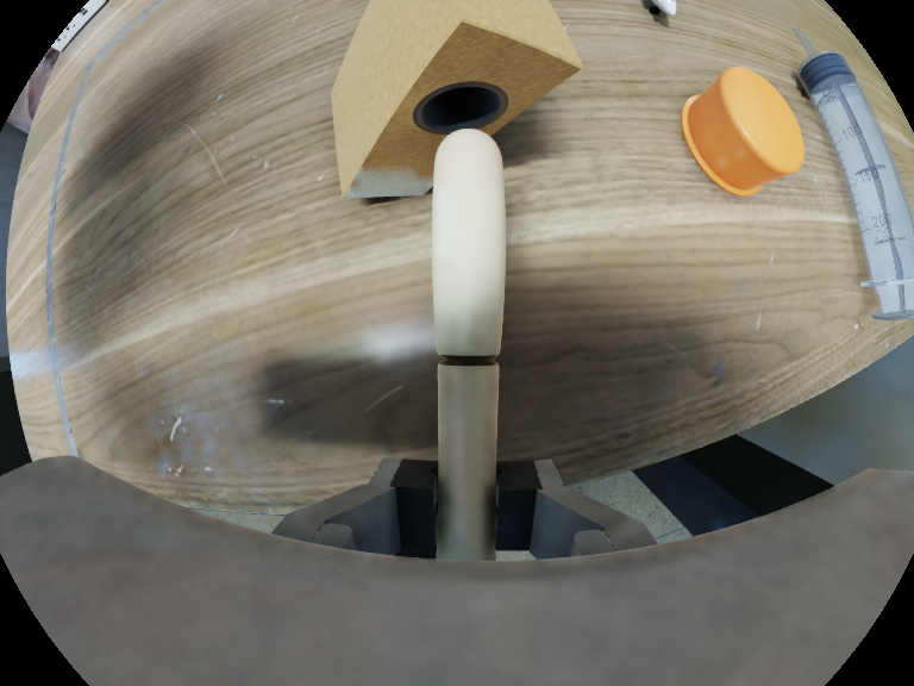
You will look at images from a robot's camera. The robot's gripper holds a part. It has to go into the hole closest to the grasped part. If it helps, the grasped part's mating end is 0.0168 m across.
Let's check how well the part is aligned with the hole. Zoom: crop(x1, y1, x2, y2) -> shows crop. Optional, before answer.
crop(290, 0, 670, 380)
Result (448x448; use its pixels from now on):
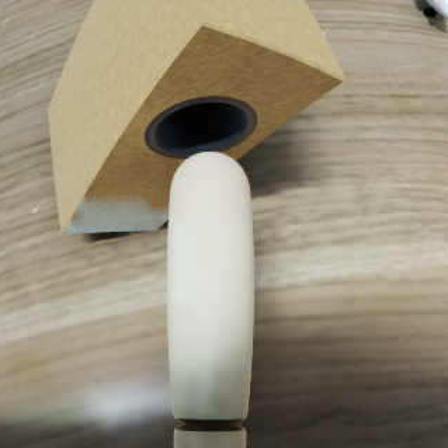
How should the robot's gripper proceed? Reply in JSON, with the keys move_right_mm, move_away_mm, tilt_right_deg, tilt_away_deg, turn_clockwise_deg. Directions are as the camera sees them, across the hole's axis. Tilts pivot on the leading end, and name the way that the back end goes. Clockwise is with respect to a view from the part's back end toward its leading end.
{"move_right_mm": -0.2, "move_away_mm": -0.3, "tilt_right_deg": 11, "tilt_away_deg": 5, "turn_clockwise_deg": 0}
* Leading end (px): (210,158)
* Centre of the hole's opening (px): (201,130)
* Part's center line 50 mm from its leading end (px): (210,393)
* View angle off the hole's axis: 57°
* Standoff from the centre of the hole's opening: 7.6 mm
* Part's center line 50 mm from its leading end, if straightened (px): (261,388)
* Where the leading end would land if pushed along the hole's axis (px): (202,130)
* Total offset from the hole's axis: 0.4 mm
